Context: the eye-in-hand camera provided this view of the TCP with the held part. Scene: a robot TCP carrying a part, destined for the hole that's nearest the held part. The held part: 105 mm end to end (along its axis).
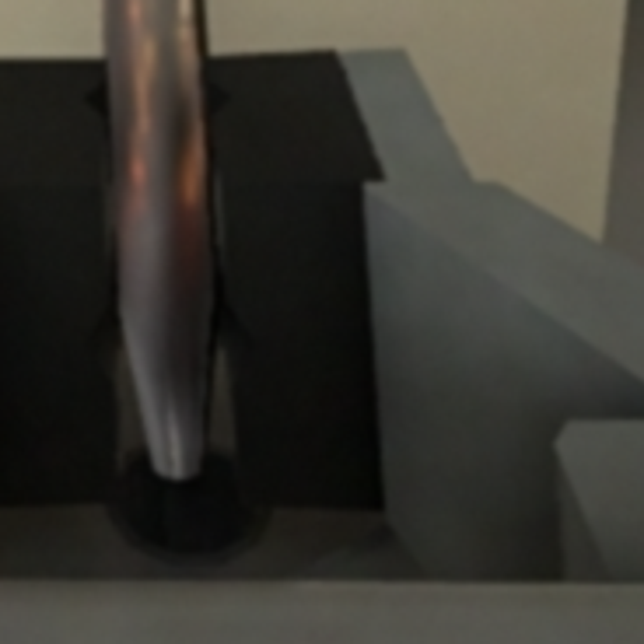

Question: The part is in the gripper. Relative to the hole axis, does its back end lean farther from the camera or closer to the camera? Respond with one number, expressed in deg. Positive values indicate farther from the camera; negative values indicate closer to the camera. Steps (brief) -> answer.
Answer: If it were straight, the part would be seen about 59° from end-on
It's seen about 66° from end-on
Its back end leans 66 - 59 = 7° farther from the camera, so its leading end points closer to the camera
=> 7

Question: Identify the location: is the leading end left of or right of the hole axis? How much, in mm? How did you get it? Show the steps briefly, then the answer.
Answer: Leading end at (179, 464), hole at (185, 496)
Gap along the axis ≈ 1.5 mm
Pushed straight in, it lands at (180, 492)
Its miss has a component of 4.7 px left
Scale that way ≈ 15.33 px/mm
Offset = 4.7 / 15.33 = 0.3 mm
=> 0.3 mm left

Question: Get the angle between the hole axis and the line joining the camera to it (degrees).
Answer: 58

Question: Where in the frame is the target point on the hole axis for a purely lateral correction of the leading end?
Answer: (184, 468)
